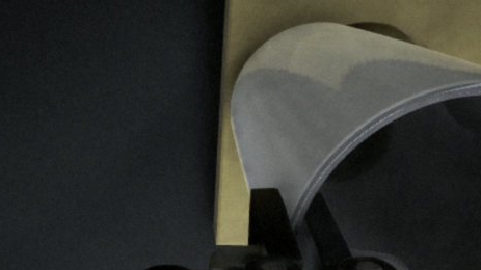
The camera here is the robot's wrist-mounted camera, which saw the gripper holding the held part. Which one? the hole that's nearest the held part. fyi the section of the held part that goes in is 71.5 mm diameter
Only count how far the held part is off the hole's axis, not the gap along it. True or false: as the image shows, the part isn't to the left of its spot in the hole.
False

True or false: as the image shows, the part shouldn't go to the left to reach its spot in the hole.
True

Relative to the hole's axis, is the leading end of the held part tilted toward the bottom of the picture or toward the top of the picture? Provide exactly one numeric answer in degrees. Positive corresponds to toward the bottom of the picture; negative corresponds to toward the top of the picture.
-2.9

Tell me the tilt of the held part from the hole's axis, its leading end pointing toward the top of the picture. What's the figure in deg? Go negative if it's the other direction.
2.9

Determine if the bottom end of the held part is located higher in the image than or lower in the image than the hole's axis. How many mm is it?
3.3 mm higher

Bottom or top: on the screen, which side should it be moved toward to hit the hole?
bottom

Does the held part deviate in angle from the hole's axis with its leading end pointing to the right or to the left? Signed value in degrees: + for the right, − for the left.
-3.8

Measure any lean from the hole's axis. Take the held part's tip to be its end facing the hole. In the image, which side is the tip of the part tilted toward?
Left
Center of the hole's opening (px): (359, 110)
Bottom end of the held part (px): (312, 105)
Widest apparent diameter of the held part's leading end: 170 px
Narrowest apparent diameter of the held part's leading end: 152 px
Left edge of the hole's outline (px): (272, 110)
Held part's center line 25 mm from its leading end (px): (329, 124)
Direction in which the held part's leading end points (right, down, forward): [-0.06, -0.39, 0.92]
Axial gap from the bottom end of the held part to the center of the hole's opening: 4.8 mm
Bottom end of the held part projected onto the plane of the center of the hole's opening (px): (310, 103)
